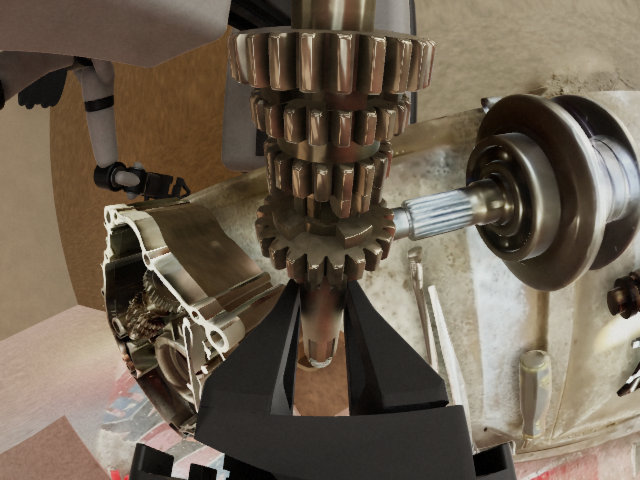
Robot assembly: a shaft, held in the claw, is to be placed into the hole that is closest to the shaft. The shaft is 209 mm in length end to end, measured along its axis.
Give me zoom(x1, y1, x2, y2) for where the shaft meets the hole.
zoom(250, 290, 370, 410)
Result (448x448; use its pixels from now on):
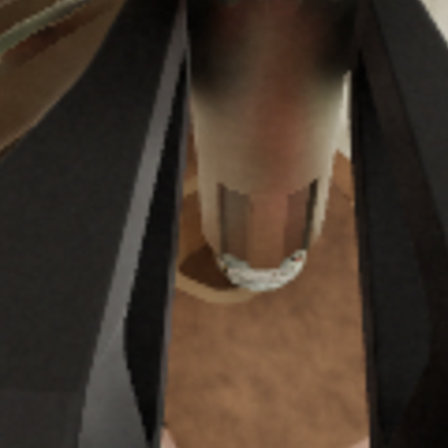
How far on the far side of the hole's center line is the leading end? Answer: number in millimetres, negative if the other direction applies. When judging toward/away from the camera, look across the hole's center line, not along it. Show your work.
Leading end at [259, 250], hole at [223, 235]
Gap along the axis ≈ 2.1 mm
Pushed straight in, it lands at [259, 254]
Its miss has a component of 19.3 px closer to the camera
Scale that way ≈ 4.86 px/mm
Offset = 19.3 / 4.86 = 4.0 mm
=> -4.0
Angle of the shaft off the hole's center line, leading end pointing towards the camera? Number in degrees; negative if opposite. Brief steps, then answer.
If it were straight, the shaft would be seen about 21° from end-on
It's seen about 22° from end-on
Its tail end leans 22 - 21 = 1° farther from the camera, so its leading end points closer to the camera
=> 1
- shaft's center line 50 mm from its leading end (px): [265, 122]
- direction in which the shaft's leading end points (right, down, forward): [-0.02, 0.71, 0.70]
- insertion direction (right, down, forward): [-0.01, 0.70, 0.71]
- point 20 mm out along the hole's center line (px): [221, 191]
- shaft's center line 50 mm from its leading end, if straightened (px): [264, 125]
